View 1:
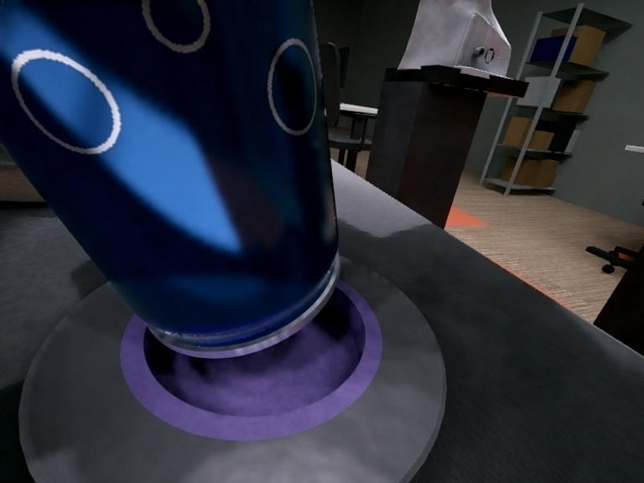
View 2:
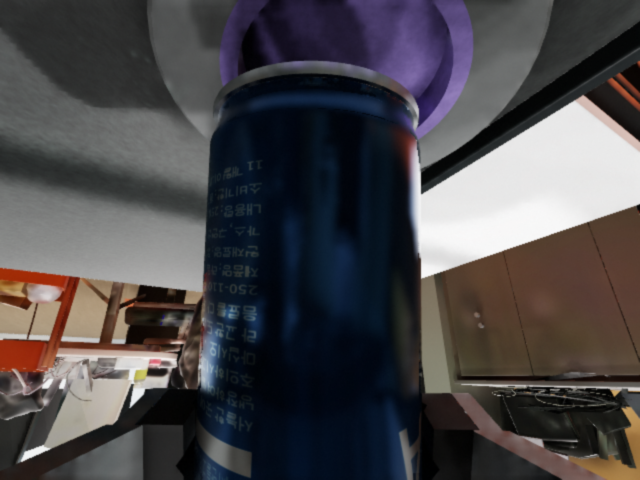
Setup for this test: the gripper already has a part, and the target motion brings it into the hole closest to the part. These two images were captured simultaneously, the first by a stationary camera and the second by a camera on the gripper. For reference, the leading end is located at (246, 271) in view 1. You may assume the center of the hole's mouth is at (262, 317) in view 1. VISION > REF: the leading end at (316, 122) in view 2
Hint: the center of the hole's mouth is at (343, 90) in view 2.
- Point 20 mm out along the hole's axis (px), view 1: (265, 254)
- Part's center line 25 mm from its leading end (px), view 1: (215, 191)
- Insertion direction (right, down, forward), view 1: [-0.12, 0.90, 0.43]
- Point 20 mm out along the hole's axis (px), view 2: (345, 147)
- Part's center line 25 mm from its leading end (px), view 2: (314, 215)
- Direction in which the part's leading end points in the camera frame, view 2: [0.02, -1.00, 0.08]
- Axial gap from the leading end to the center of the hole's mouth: 11.3 mm
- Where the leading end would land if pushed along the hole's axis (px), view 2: (316, 90)
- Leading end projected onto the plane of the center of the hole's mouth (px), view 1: (245, 305)

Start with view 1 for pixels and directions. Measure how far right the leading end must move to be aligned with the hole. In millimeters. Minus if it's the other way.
+4.8

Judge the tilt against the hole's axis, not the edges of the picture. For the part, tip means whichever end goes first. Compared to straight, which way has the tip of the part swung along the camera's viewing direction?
Away from the camera

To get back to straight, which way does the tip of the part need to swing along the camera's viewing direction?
Toward the camera

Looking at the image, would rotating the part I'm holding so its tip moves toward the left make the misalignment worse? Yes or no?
No

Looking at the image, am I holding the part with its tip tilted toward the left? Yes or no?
No

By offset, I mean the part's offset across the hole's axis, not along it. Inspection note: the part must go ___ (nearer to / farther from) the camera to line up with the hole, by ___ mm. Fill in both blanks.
Nearer to, 5.7 mm

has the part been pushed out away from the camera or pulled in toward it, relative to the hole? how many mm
pushed out away from the camera, 5.7 mm
